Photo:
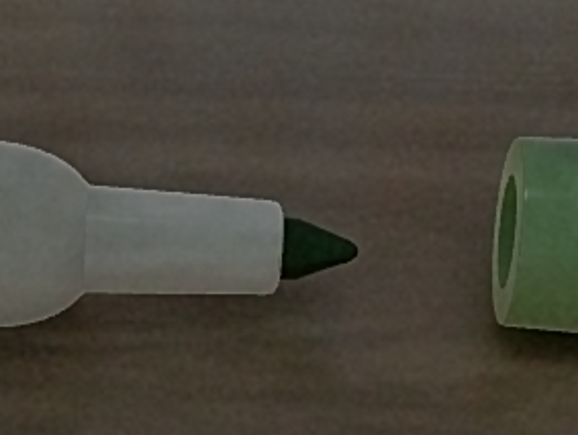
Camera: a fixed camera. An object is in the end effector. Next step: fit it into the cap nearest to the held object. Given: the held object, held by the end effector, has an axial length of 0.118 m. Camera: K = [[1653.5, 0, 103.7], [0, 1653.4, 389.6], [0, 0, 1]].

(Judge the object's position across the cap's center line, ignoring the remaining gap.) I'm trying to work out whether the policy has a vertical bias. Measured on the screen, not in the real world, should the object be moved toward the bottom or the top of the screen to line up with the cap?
Top
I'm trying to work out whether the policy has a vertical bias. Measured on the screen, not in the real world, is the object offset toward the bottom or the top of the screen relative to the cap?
Bottom
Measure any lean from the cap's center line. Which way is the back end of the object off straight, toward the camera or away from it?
Toward the camera, by 4°.
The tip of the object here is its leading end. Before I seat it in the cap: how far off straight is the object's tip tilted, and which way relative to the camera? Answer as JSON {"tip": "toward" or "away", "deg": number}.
{"tip": "away", "deg": 4}
